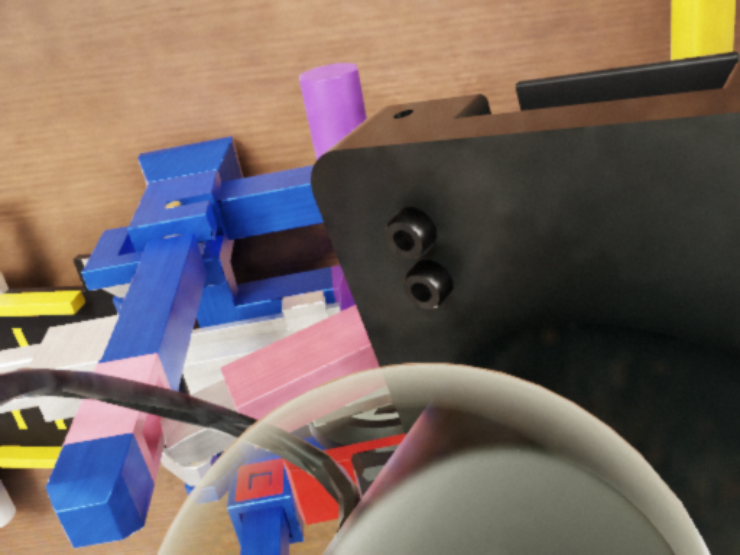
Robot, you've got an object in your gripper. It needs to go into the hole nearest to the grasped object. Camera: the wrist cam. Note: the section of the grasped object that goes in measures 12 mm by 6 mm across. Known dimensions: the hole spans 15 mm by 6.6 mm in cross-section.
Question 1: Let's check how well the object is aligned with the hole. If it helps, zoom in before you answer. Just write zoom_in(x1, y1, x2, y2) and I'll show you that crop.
zoom_in(120, 165, 510, 555)
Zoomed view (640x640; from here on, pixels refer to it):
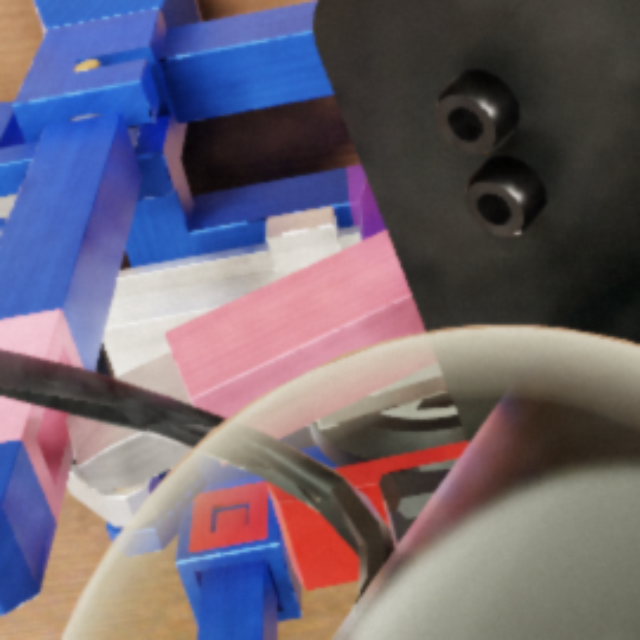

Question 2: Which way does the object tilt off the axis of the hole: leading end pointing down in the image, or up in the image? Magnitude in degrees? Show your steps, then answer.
Leading end at (76,453)
30 mm back along its center line: (329,332)
If it were straight, that would be at (351,402)
The difference has a component of 73.1 px up in the image
At about 9.23 px/mm, that's 73.1 / 9.23 = 7.9 mm
Its back end leans asin(7.9 / 30) = 15° that way, so its leading end points down in the image
=> Down, 15 degrees

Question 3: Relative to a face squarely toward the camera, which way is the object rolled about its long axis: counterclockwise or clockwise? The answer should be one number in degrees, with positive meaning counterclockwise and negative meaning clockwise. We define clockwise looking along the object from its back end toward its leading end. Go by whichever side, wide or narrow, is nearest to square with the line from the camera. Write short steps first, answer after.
Across its leading end, its midline runs from (68,438) to (84,467)
Square to the camera, that would run from (68,434) to (85,472)
So it's rolled about 35° counterclockwise
=> 35

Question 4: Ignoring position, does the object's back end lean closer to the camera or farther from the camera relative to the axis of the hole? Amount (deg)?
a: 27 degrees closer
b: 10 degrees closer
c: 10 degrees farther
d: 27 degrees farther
c

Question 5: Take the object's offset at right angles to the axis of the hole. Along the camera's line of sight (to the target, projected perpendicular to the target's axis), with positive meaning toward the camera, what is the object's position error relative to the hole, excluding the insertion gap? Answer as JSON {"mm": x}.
{"mm": 2.6}

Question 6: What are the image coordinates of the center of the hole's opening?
(58,412)

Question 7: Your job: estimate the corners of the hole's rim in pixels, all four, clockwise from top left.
(61,345), (78,390), (55,486), (35,437)

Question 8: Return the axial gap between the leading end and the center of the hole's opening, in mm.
2.2 mm

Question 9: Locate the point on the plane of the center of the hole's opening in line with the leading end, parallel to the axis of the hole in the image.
(56,456)
